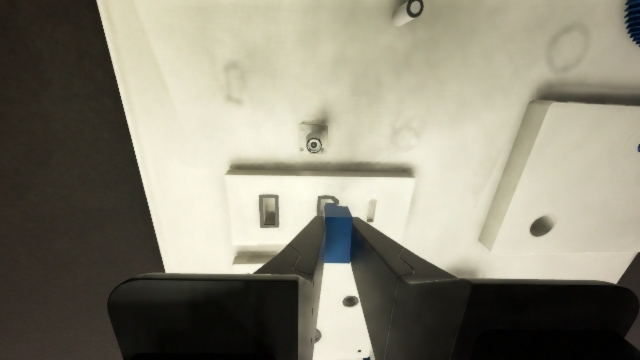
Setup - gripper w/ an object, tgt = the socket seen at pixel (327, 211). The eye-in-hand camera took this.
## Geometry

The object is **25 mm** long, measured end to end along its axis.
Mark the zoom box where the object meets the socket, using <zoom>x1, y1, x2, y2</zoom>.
<zoom>220, 130, 370, 280</zoom>
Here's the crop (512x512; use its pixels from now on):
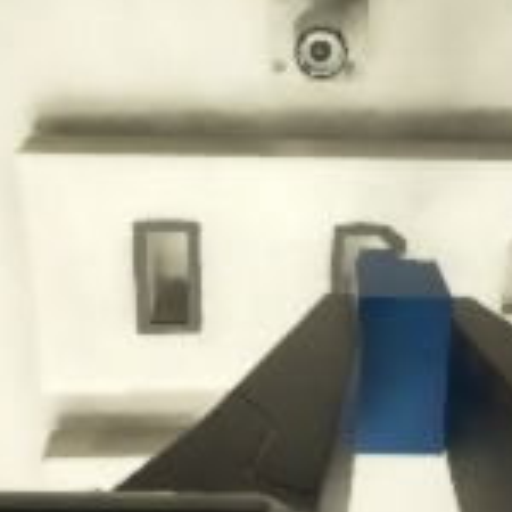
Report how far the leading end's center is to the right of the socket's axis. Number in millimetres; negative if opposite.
2
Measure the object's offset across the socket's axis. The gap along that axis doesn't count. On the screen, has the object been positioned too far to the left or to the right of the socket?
It has been positioned too far to the right.
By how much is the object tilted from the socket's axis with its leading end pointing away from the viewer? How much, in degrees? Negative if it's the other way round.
11.6
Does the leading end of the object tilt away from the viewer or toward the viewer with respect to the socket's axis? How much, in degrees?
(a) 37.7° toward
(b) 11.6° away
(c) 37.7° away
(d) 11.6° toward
b
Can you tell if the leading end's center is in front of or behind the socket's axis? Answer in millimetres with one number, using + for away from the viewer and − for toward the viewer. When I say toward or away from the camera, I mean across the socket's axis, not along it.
-11
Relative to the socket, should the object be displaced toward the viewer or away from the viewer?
Away from the viewer
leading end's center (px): (386, 303)
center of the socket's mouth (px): (367, 279)
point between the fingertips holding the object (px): (387, 331)
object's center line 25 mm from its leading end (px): (401, 376)
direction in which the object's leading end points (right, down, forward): [-0.02, -0.21, 0.98]
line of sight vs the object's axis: 21.5°
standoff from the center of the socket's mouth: 26 mm
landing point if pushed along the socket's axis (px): (367, 228)
